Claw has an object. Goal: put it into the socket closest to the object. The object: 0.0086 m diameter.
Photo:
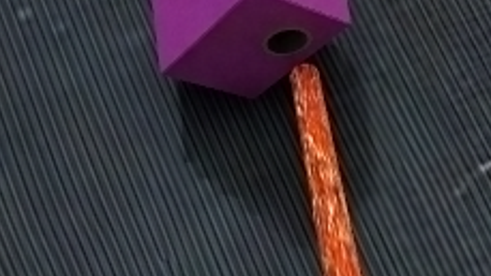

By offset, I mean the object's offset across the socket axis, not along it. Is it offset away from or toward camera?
Away
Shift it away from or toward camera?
Toward
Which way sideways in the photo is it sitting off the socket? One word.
right
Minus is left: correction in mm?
-3.5 mm
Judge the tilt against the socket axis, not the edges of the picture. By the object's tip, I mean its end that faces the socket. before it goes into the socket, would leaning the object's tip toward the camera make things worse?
no
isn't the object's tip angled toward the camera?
no
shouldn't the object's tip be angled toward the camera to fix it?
yes
